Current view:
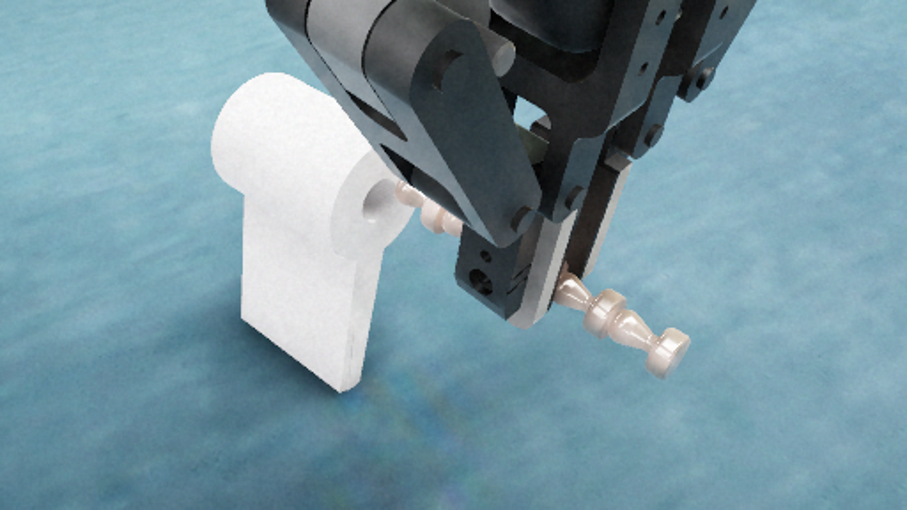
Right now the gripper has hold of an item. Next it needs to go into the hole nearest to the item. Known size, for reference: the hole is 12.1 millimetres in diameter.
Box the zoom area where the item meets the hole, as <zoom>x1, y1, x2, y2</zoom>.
<zoom>310, 70, 490, 250</zoom>
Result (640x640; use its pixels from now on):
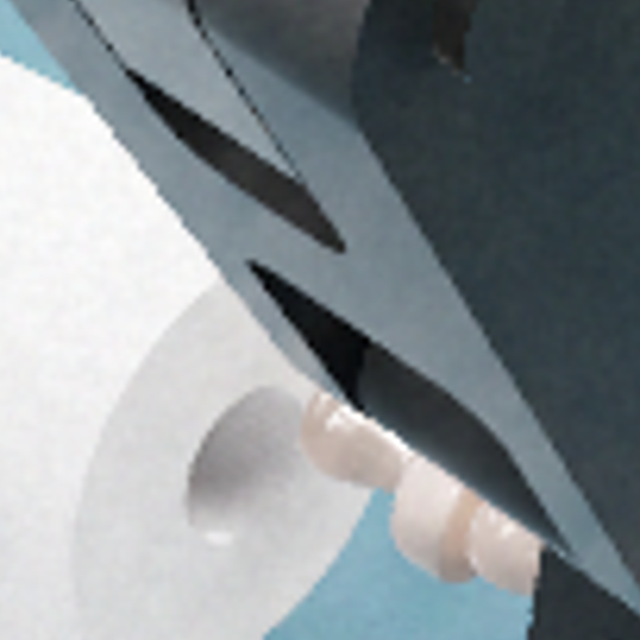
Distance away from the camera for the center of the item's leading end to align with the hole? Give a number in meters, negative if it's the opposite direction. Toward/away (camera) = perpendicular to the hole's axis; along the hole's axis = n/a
-0.0031
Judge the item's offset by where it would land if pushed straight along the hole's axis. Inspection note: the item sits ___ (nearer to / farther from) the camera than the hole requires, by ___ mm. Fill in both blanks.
Farther from, 3.1 mm
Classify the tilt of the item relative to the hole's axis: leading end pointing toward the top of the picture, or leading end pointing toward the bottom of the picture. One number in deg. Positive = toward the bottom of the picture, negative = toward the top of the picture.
-2
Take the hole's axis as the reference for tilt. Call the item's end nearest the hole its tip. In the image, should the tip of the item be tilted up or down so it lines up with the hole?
down
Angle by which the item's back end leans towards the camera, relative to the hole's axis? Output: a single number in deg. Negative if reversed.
-2
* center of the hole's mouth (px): [246, 464]
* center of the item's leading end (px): [322, 409]
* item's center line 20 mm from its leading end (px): [535, 546]
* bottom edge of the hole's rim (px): [203, 540]
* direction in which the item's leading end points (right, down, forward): [-0.76, -0.50, 0.43]
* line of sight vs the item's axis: 59°
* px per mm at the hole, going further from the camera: 8.0
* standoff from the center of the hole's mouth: 0.0012 m
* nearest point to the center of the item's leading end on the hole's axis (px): [258, 472]
